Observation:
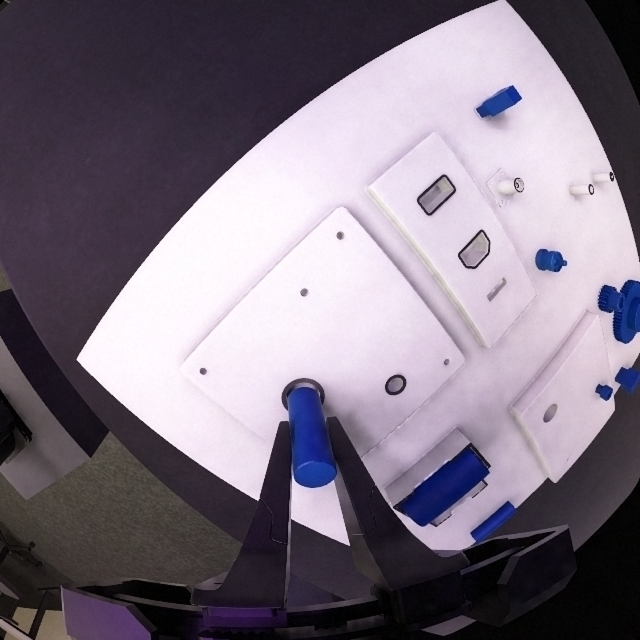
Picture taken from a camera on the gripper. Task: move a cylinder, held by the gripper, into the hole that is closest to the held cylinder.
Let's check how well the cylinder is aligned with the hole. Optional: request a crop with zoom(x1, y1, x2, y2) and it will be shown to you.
zoom(210, 320, 380, 490)
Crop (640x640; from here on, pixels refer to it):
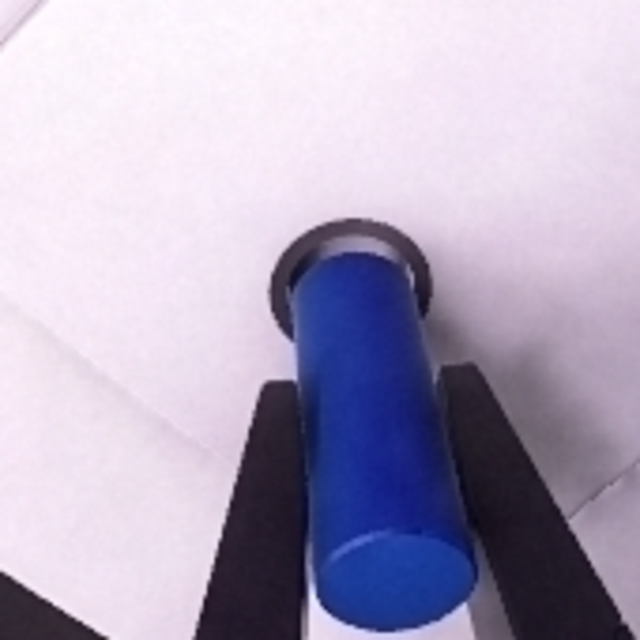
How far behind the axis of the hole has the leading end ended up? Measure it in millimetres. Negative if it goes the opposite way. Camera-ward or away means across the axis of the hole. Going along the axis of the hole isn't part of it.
-0.5
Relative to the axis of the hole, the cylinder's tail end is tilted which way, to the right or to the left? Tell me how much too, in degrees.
2 degrees left
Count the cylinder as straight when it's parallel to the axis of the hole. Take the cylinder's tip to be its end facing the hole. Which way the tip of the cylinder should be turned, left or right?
It should be turned to the left.
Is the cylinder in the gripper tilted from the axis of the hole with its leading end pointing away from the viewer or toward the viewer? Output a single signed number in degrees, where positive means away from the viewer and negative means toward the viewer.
-6
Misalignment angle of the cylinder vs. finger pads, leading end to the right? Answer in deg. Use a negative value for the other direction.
1
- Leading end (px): (353, 300)
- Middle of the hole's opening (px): (351, 292)
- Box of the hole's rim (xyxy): [287, 235, 414, 346]
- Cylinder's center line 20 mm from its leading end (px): (367, 398)
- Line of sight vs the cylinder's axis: 36 degrees
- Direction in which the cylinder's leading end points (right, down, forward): [-0.13, -0.36, 0.92]
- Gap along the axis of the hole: 3.1 mm
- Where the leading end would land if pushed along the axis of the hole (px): (350, 289)
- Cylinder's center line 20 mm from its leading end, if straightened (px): (371, 384)
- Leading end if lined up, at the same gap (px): (353, 303)
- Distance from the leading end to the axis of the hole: 0.5 mm
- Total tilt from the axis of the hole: 6 degrees
